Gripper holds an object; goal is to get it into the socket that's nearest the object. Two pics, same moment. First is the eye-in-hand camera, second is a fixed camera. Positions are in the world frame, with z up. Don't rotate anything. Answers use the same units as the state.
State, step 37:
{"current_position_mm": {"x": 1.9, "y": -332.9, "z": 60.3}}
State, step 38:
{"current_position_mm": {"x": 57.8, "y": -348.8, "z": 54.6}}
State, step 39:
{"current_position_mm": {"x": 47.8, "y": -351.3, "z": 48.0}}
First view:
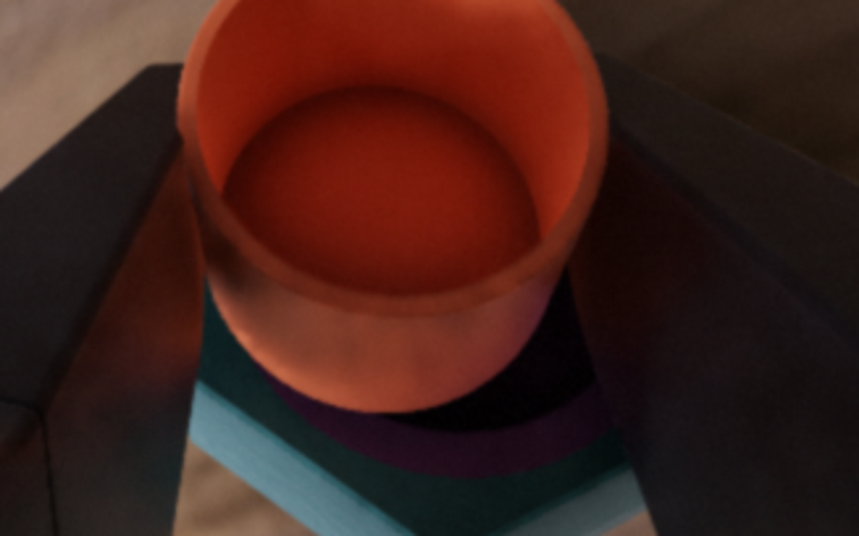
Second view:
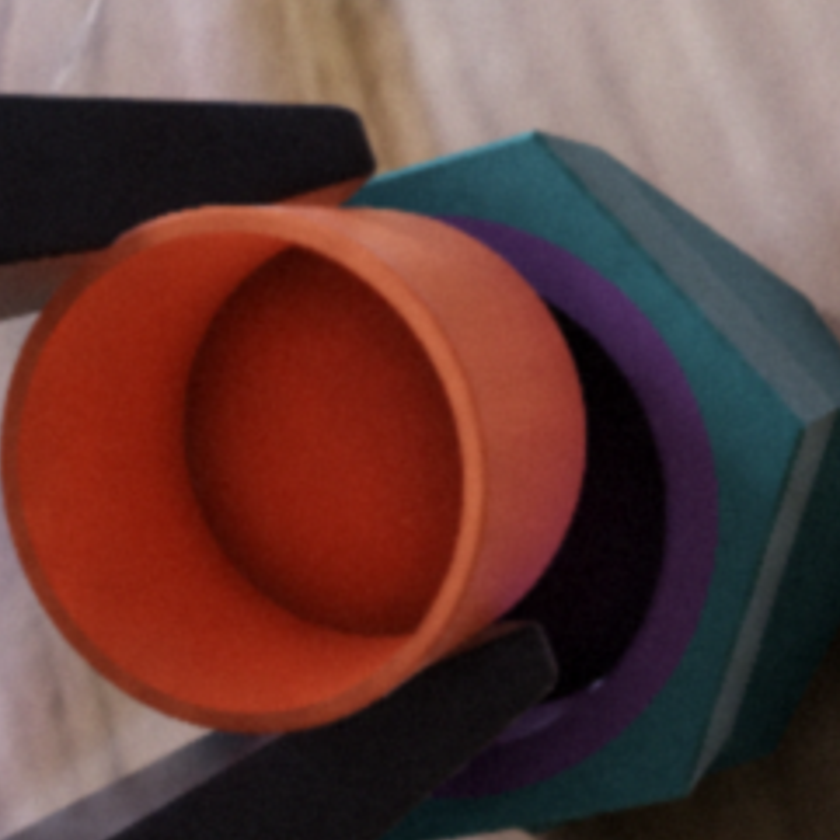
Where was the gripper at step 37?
{"x": 1.9, "y": -332.9, "z": 60.3}
